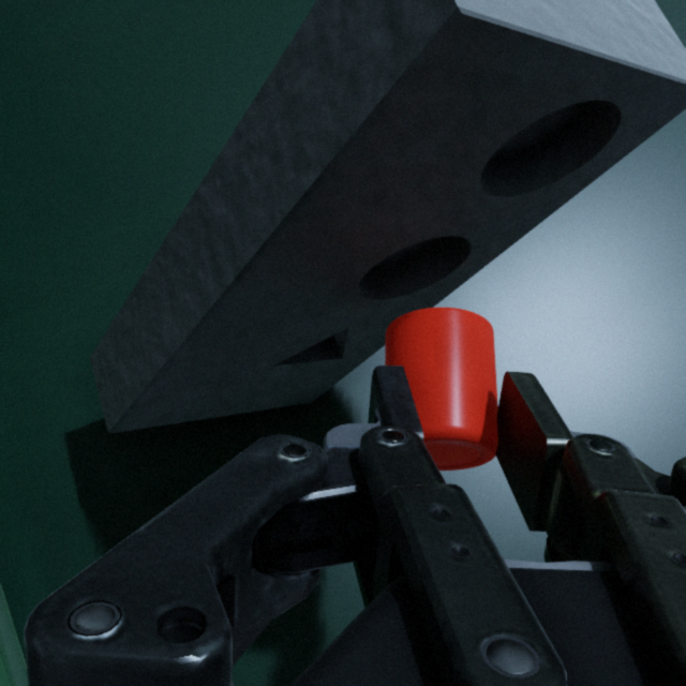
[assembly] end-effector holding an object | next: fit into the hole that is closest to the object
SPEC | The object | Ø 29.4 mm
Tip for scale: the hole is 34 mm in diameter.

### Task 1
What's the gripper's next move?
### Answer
Tilt the object's back end 18.9° to the right and 13.2° further from the camera, pivoting on its leading end. Then push it straight in.
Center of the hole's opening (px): [414, 269]
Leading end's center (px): [439, 332]
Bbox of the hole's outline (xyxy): [358, 236, 471, 299]
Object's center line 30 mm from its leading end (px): [441, 436]
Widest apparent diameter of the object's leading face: 108 px
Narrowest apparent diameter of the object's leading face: 50 px
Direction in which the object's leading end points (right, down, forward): [0.04, -0.89, 0.45]
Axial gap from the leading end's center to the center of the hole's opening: 19.7 mm
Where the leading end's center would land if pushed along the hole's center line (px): [412, 271]
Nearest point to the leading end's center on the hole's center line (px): [441, 331]
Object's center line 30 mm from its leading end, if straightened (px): [482, 434]
